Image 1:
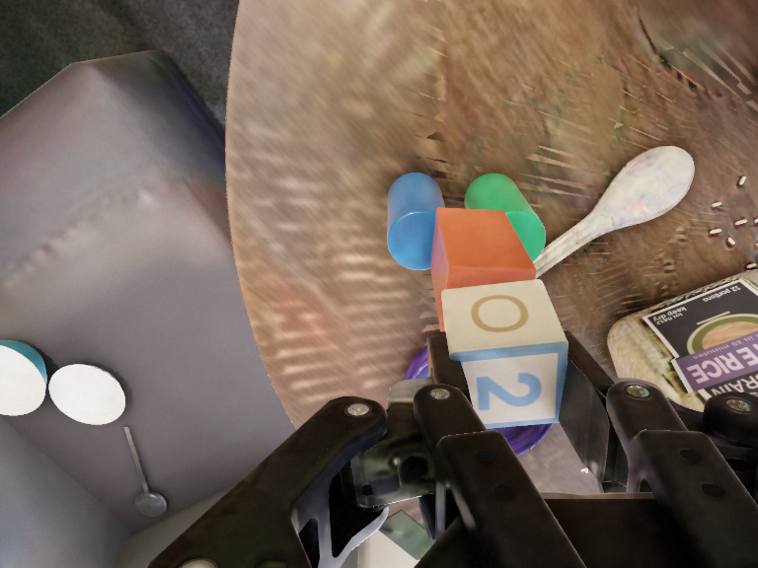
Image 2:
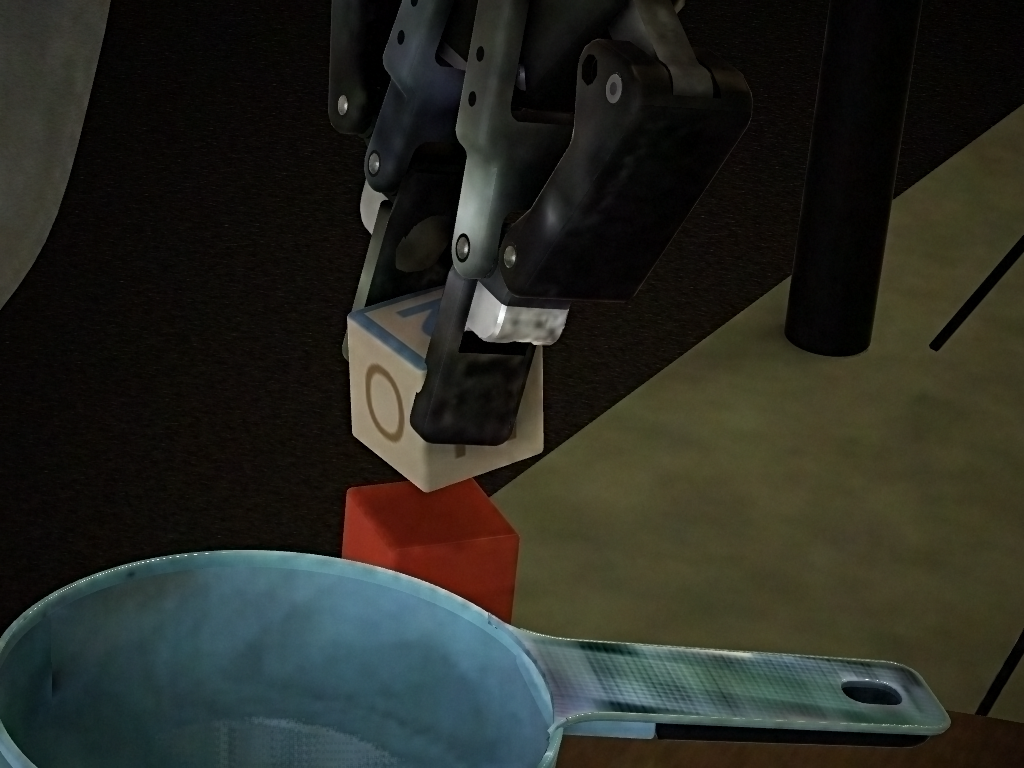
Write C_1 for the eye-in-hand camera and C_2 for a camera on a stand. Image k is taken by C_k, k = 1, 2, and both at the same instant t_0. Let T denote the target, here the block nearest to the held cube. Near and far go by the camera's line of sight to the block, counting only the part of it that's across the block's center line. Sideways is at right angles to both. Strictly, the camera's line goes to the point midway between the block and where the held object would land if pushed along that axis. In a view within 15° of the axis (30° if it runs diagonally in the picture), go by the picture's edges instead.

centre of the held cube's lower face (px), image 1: [492, 321]
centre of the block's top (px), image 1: [488, 306]
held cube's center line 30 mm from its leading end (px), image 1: [509, 389]
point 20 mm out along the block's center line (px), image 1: [498, 337]
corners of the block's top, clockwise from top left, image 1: [449, 264], [538, 269], [523, 344], [440, 340]
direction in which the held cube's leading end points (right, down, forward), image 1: [0.02, -0.56, 0.83]
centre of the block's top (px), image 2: [433, 510]
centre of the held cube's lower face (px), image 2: [447, 445]
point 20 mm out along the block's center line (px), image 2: [440, 428]
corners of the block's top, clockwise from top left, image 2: [344, 485], [471, 471], [522, 535], [393, 551]
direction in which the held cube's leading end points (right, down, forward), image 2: [0.01, 0.87, 0.49]
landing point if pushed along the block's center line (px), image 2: [441, 506]
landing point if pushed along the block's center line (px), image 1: [485, 299]
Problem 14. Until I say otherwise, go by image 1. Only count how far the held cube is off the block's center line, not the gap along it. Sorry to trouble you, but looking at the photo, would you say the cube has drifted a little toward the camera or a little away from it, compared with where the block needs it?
toward
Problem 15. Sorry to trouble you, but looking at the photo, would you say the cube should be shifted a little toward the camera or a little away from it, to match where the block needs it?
away
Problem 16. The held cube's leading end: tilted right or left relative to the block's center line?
right
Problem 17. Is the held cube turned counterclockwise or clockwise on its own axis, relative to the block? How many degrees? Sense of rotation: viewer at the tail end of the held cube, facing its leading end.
counterclockwise, 11°
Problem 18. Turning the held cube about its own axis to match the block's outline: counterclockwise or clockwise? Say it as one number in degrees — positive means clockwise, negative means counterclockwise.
11
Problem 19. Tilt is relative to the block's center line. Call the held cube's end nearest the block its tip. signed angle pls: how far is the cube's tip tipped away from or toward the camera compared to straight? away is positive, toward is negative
-6°
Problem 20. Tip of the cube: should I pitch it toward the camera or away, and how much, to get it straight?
Away, 6°
